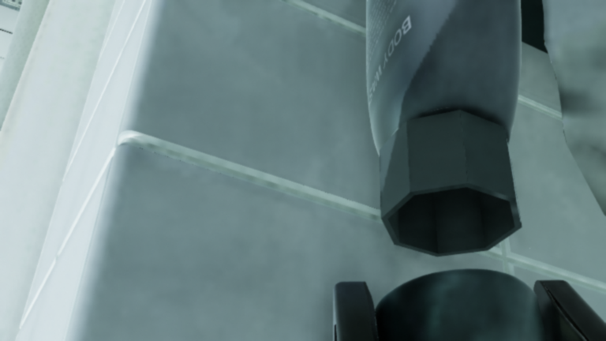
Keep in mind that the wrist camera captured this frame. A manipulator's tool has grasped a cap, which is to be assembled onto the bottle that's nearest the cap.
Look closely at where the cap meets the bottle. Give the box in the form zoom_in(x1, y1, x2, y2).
zoom_in(280, 51, 570, 341)
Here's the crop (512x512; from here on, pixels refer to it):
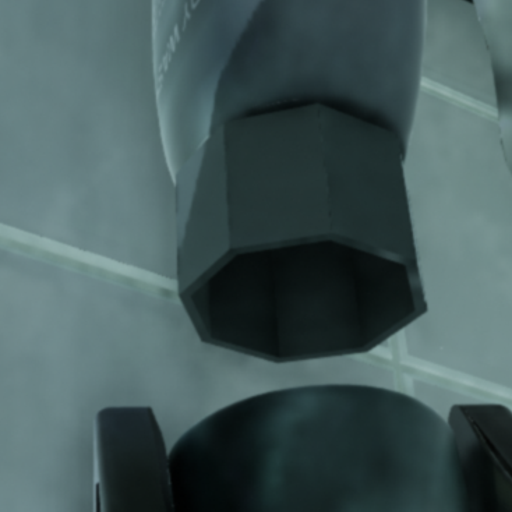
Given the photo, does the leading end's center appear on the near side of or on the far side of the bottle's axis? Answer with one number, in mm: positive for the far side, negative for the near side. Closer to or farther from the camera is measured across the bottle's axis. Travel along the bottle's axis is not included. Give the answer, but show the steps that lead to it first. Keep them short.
Leading end at (305, 446), bottle at (304, 303)
Gap along the axis ≈ 14.8 mm
Pushed straight on, it lands at (296, 343)
Its miss has a component of 39.4 px to the far side
Scale that way ≈ 3.87 px/mm
Offset = 39.4 / 3.87 = 10.2 mm
Answer: +10.2
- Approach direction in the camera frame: [0.04, -0.81, 0.58]
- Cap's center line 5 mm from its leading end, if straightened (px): (309, 483)
